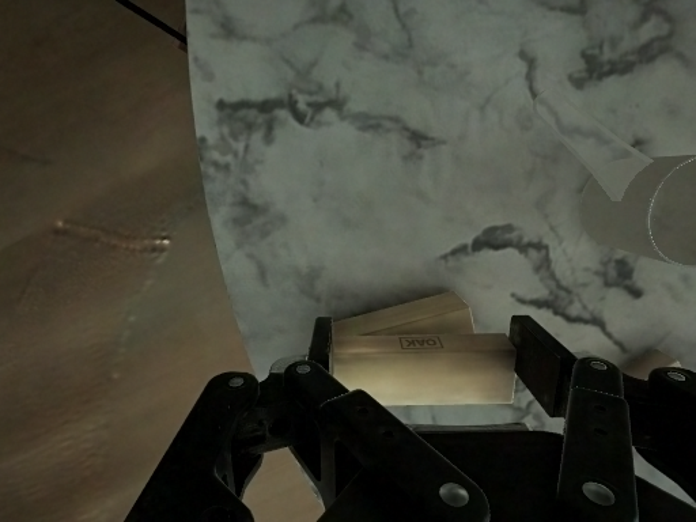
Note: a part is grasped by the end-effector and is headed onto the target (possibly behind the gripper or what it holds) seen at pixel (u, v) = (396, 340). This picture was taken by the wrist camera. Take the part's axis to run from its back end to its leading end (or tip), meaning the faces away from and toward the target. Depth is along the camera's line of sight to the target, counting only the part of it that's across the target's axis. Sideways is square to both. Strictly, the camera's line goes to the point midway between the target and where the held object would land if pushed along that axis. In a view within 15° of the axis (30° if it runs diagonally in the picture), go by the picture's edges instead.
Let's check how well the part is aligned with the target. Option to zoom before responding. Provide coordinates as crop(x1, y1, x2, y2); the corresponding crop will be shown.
crop(260, 130, 630, 500)
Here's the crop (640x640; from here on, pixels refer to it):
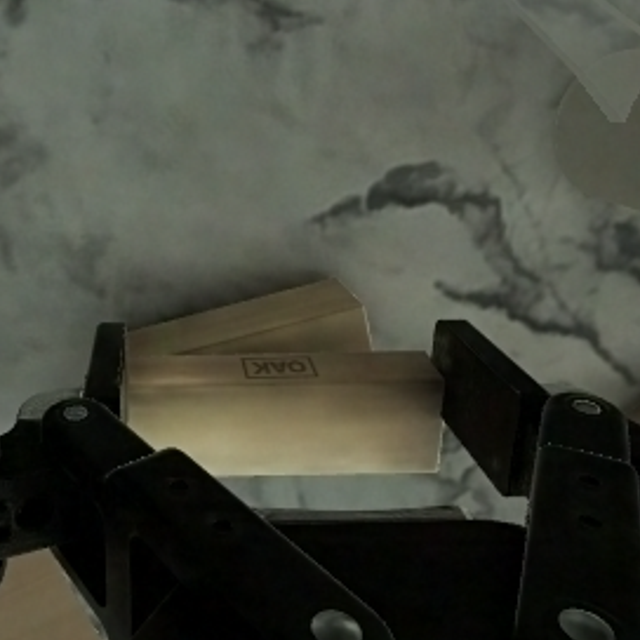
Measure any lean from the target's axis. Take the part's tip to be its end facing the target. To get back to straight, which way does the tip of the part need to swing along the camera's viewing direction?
Away from the camera
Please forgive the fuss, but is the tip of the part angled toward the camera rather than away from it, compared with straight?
Yes
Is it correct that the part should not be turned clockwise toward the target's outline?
Yes
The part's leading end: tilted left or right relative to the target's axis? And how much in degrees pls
Right, 5 deg
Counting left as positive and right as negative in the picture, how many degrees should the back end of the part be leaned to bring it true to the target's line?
-5°
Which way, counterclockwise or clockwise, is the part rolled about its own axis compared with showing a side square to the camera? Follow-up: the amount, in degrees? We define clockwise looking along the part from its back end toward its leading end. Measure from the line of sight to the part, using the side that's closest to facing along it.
Clockwise, 17 deg
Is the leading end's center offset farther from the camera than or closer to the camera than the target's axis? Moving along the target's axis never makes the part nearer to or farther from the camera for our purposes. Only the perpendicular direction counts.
Farther
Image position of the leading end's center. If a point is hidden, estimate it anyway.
[271, 397]
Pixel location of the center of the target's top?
[237, 364]
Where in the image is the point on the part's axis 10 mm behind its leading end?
[278, 420]
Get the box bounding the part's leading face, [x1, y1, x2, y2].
[120, 349, 426, 442]
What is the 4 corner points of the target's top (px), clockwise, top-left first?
[97, 374], [365, 303], [375, 354], [112, 423]
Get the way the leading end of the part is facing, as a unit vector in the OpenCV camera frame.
[-0.01, -0.31, 0.95]
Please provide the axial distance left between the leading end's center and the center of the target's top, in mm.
15 mm
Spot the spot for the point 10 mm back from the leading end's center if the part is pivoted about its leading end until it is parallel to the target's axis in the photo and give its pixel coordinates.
[281, 416]
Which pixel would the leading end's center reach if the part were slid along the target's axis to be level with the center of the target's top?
[259, 371]
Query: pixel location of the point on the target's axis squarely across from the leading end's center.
[248, 389]
